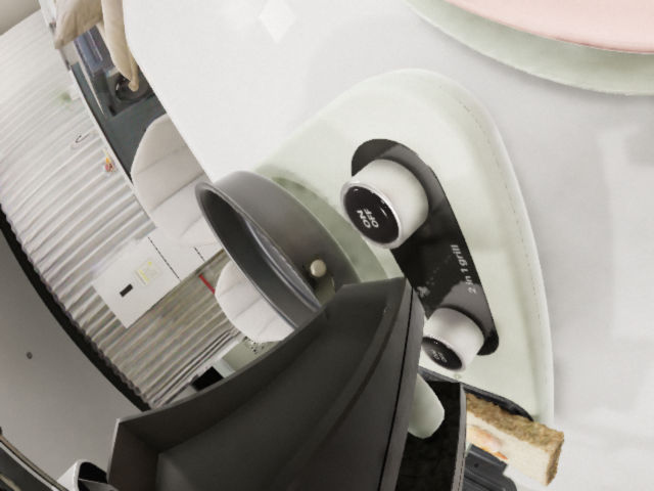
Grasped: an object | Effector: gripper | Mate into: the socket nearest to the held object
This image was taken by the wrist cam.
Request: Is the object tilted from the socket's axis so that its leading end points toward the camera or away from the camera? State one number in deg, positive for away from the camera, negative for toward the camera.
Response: -0.6
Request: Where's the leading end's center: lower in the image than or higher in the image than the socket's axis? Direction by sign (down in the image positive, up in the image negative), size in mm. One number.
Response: -15.6
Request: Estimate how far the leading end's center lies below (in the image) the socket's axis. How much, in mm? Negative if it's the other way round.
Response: -15.6
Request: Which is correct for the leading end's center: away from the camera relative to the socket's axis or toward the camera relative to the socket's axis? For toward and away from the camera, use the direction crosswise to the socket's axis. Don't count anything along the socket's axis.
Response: toward
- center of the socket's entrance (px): [319, 261]
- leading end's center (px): [298, 253]
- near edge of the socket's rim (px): [358, 233]
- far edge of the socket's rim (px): [299, 276]
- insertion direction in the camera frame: [0.69, -0.60, 0.39]
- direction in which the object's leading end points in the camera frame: [0.69, -0.61, 0.38]
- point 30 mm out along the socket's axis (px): [292, 285]
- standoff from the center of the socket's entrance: 14.6 mm
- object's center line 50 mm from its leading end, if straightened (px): [246, 297]
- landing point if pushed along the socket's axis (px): [312, 241]
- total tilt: 0.8°
